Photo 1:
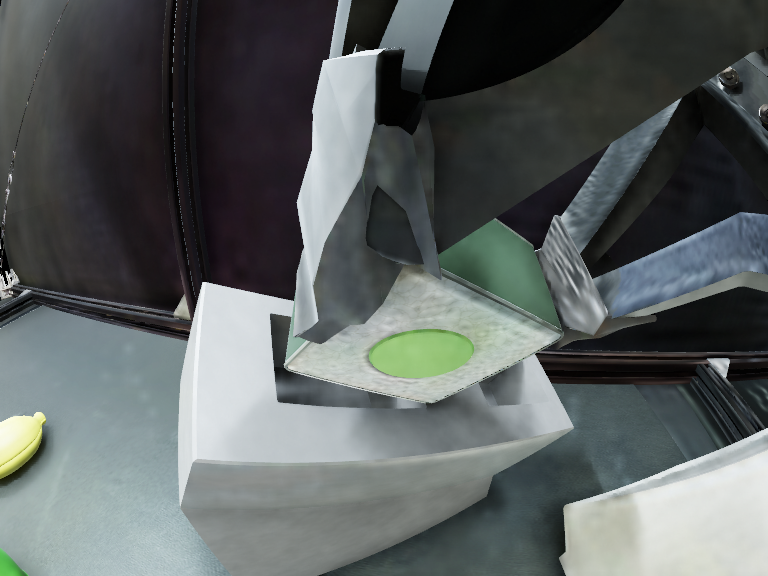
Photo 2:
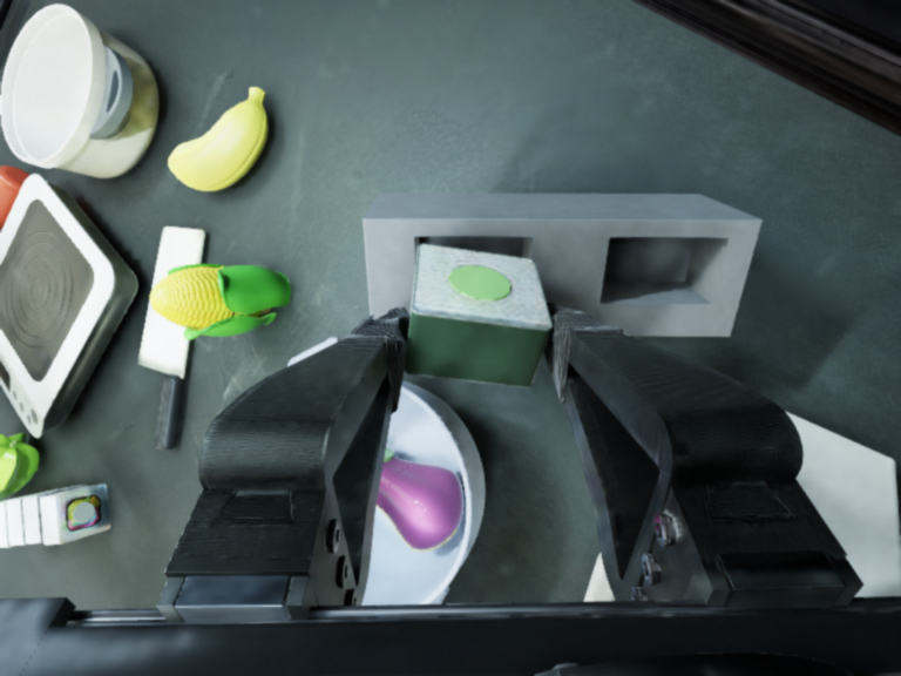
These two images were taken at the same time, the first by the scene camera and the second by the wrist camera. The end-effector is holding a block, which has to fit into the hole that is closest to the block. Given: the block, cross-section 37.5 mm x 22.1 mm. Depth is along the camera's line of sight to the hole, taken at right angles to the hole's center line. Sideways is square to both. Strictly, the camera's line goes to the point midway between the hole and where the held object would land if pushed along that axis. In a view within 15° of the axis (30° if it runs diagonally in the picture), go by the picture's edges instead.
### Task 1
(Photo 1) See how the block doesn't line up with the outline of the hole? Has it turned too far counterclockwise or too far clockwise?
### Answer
clockwise
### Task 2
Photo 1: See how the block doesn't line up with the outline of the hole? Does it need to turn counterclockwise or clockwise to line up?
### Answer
counterclockwise
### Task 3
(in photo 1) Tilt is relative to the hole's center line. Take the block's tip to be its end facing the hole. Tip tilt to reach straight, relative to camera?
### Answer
8° toward the camera.
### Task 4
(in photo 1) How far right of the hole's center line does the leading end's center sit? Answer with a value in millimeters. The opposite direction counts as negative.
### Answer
-0.3
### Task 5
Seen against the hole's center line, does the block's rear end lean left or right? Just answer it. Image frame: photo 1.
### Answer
Right
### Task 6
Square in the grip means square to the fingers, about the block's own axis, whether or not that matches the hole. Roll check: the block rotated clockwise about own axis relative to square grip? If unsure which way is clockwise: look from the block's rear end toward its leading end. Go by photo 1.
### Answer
Yes
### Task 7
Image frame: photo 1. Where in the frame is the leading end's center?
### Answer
[364, 346]
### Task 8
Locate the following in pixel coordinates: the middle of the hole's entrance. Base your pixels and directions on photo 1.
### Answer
[350, 363]
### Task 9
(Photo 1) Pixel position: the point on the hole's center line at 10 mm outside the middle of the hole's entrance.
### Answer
[371, 339]
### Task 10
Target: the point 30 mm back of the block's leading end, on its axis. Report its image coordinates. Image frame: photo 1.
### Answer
[457, 275]
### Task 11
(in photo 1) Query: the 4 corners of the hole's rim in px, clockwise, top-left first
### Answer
[269, 312], [401, 335], [427, 408], [277, 403]
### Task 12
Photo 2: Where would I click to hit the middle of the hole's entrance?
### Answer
[472, 270]
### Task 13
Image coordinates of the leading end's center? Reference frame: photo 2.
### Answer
[471, 279]
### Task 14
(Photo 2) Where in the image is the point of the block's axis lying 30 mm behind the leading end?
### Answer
[474, 335]
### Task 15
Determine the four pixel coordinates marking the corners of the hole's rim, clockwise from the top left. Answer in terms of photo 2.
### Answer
[414, 236], [532, 236], [527, 303], [416, 302]
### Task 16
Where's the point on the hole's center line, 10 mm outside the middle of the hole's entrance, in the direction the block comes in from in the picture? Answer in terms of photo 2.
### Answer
[473, 280]
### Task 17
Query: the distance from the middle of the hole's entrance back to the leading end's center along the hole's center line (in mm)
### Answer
8.0 mm
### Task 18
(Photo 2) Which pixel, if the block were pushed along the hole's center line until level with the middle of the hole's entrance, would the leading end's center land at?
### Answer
[470, 271]
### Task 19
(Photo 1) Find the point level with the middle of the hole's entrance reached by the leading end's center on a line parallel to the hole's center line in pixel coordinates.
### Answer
[348, 364]
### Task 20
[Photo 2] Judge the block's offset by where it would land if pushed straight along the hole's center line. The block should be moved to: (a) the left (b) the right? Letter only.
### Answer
b
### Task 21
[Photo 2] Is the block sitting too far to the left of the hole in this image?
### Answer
Yes
